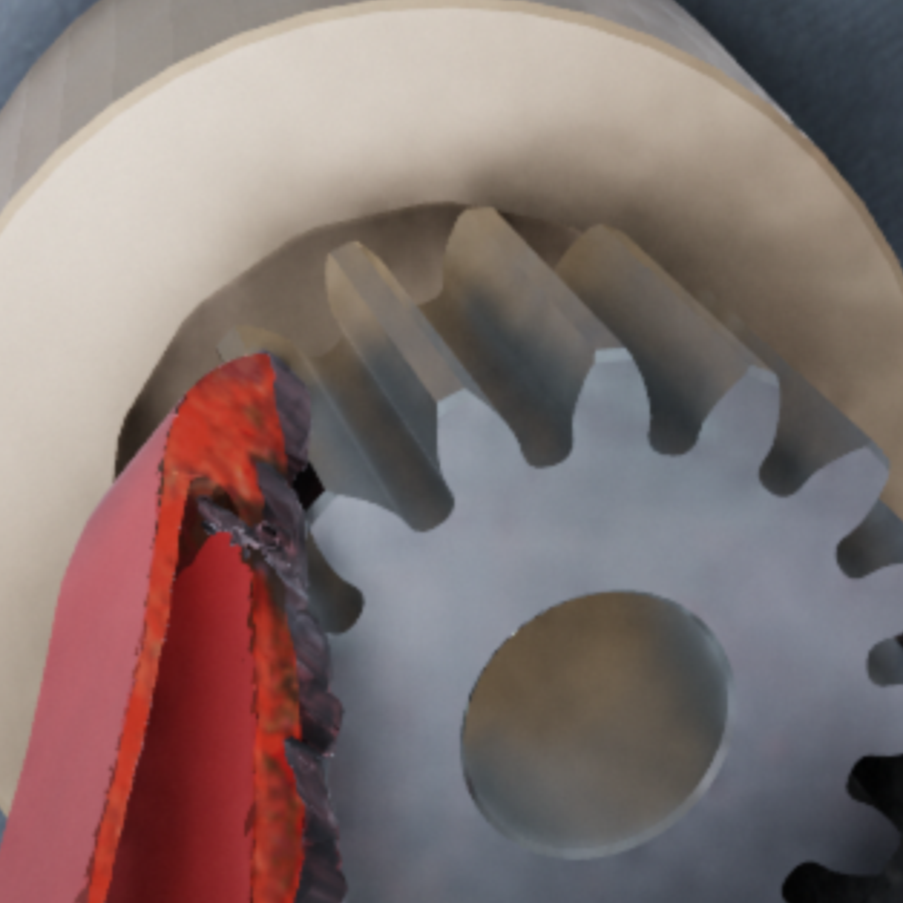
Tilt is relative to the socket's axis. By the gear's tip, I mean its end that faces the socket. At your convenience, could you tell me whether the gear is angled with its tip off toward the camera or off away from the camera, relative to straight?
Toward
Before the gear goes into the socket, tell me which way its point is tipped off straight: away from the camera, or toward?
Toward
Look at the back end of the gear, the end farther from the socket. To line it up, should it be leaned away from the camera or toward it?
Toward it
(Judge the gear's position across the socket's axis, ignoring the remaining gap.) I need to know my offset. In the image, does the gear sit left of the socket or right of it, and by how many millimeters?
Right of it, 2 mm
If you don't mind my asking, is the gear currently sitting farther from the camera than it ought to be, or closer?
closer
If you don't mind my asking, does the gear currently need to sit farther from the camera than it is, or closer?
farther
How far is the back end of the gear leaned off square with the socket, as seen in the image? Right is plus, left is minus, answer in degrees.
8°
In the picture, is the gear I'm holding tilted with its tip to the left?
Yes
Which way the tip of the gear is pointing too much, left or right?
It points too much to the left.
